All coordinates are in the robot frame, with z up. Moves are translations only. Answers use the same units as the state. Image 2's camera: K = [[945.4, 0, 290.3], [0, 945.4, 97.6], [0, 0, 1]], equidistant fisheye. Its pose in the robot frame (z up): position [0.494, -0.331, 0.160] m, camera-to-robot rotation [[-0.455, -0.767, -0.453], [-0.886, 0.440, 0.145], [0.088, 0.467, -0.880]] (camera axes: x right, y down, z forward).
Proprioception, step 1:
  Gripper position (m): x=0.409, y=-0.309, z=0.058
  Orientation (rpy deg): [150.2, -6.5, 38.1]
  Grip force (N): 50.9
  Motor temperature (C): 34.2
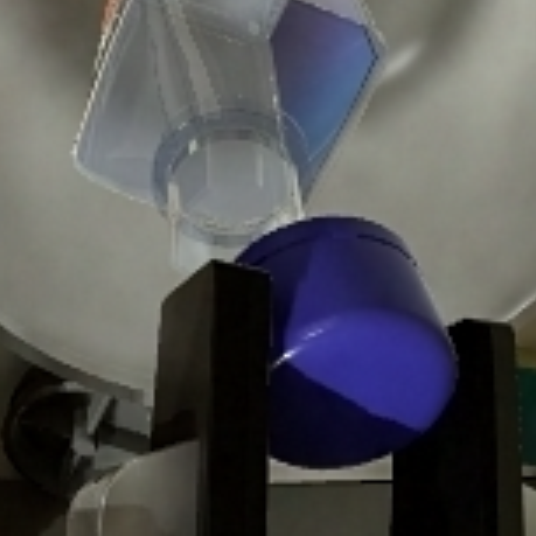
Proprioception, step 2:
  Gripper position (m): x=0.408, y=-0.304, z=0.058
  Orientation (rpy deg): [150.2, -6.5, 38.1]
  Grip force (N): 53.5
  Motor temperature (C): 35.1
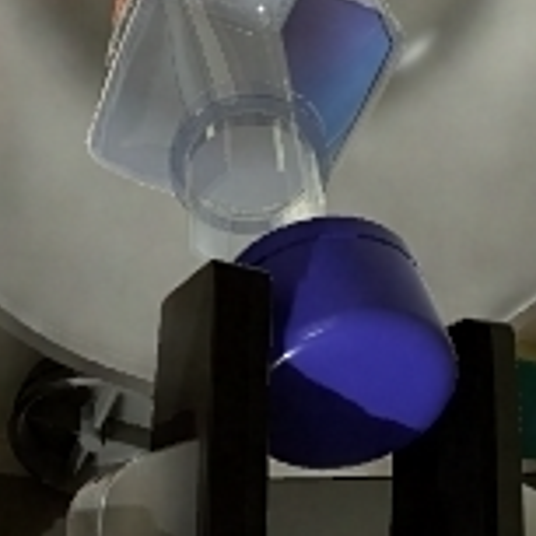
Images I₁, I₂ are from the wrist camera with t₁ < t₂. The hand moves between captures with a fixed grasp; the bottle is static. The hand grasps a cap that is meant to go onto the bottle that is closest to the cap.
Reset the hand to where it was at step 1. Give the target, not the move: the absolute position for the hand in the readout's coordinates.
x=0.409, y=-0.309, z=0.058

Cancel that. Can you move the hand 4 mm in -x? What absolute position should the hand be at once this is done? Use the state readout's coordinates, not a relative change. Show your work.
Now at x=0.408, y=-0.304, z=0.058
Move by x=-0.004, y=0.000, z=0.000
x: 0.408 - 0.004 = 0.404
y: -0.304 + 0.000 = -0.304
z: 0.058 + 0.000 = 0.058
Answer: x=0.404, y=-0.304, z=0.058
